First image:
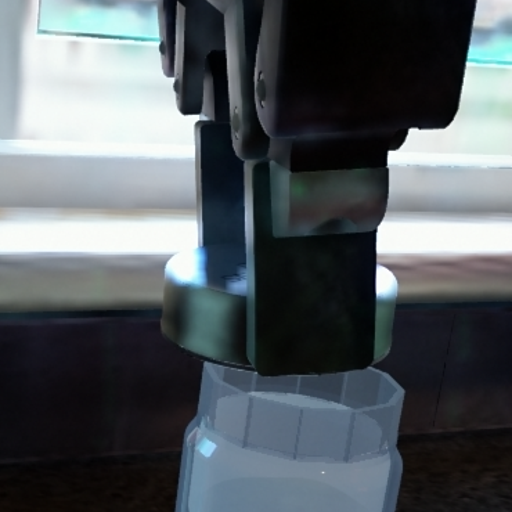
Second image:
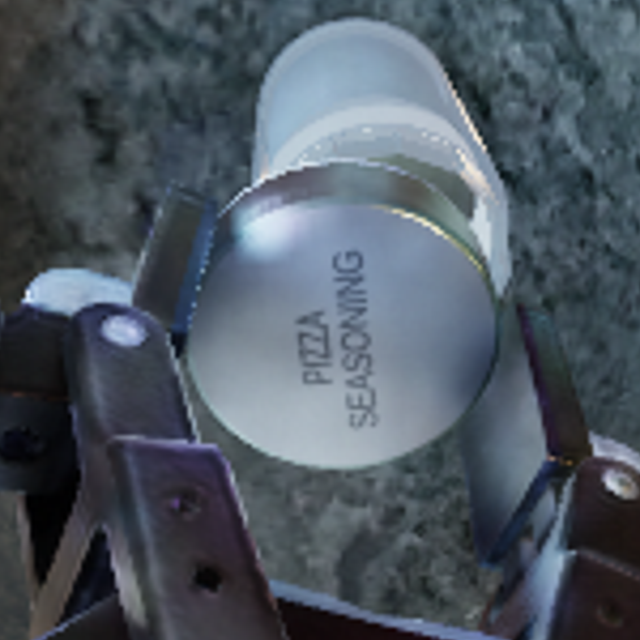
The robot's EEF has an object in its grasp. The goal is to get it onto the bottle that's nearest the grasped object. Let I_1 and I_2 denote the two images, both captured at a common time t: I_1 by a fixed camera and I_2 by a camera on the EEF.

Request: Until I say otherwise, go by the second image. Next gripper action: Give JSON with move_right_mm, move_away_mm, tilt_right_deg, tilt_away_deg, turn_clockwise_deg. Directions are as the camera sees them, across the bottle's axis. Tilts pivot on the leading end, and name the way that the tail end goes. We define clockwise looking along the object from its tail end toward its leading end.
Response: {"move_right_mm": 7.9, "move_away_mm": -1.5, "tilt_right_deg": 0, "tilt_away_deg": -4, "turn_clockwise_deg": 0}
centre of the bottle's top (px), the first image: [303, 377]
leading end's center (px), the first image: [274, 337]
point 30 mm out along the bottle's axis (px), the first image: [326, 225]
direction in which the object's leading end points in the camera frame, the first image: [-0.03, 0.94, 0.35]
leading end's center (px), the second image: [339, 297]
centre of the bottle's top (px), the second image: [387, 265]
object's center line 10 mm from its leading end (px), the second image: [343, 329]
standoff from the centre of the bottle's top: 5.9 mm
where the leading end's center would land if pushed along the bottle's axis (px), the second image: [337, 281]
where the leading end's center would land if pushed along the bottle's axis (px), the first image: [269, 365]
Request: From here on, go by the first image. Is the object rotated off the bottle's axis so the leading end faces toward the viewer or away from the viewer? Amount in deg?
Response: 2° away
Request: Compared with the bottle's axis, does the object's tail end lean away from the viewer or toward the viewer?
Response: toward
